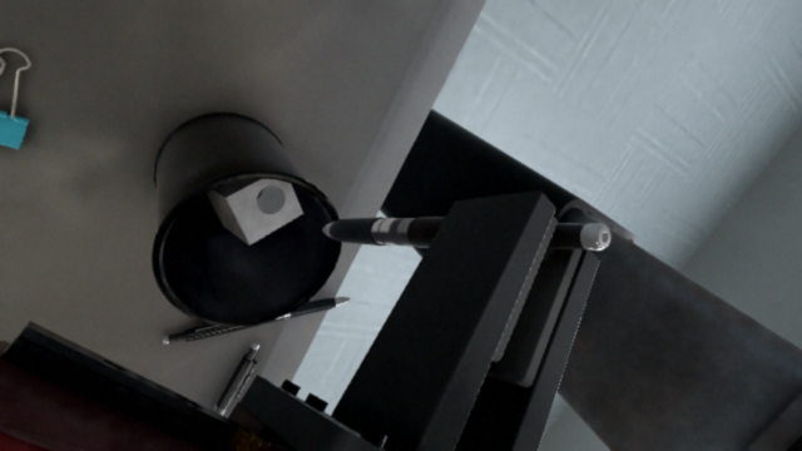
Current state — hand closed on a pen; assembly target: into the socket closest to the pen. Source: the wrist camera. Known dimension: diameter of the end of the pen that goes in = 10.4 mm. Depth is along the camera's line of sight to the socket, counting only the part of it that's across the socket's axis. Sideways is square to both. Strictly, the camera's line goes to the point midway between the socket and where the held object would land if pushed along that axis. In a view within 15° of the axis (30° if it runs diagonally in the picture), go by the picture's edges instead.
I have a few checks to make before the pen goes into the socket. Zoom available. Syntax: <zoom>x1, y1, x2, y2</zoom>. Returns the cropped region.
<zoom>200, 160, 360, 320</zoom>
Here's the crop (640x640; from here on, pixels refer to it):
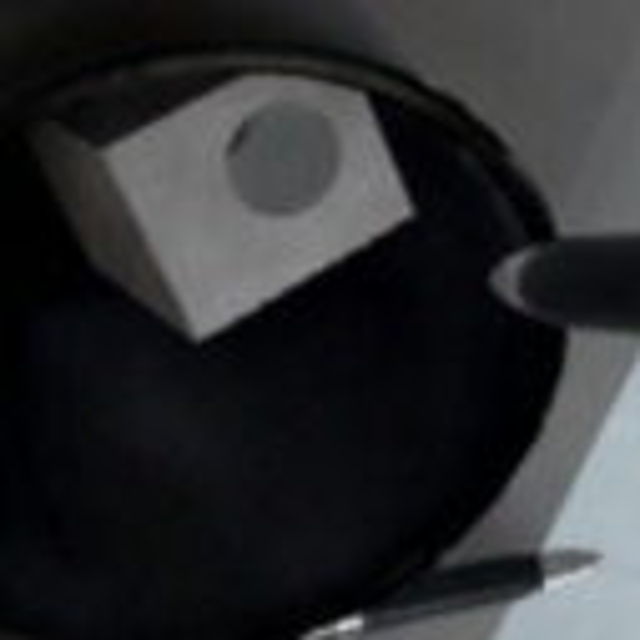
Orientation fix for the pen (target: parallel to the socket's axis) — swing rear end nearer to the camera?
no
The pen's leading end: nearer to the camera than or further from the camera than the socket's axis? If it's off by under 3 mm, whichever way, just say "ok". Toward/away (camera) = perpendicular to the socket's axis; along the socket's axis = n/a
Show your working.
Leading end at (498, 280), socket at (285, 158)
Gap along the axis ≈ 41.3 mm
Pushed straight in, it lands at (339, 195)
Its miss has a component of 65.4 px further from the camera
Scale that way ≈ 6.8 px/mm
Offset = 65.4 / 6.8 = 9.6 mm
So: further
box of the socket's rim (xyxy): [226, 98, 341, 218]
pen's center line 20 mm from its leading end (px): (576, 282)
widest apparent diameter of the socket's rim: 122 px
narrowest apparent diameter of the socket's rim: 109 px
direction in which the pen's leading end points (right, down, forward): [-0.56, 0.00, 0.83]
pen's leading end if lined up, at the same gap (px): (441, 241)
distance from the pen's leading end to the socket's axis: 9.7 mm
